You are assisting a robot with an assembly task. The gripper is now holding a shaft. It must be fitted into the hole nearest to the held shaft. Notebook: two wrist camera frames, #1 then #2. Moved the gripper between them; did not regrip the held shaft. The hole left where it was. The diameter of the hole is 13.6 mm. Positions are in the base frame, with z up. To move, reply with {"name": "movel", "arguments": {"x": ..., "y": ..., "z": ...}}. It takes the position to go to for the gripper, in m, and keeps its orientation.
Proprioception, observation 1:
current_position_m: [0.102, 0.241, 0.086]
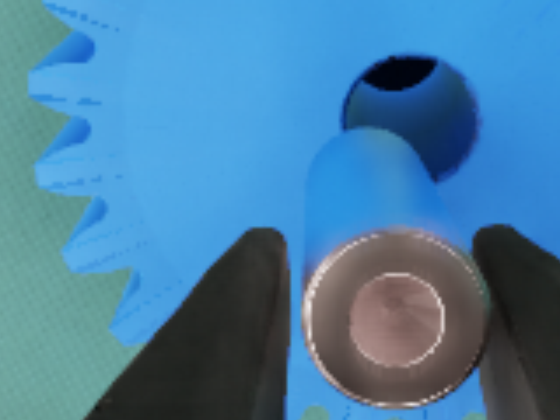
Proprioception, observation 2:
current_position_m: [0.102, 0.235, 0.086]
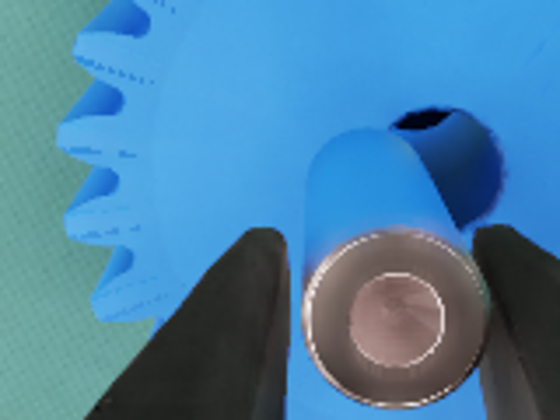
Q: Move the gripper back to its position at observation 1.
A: {"name": "movel", "arguments": {"x": 0.102, "y": 0.241, "z": 0.086}}
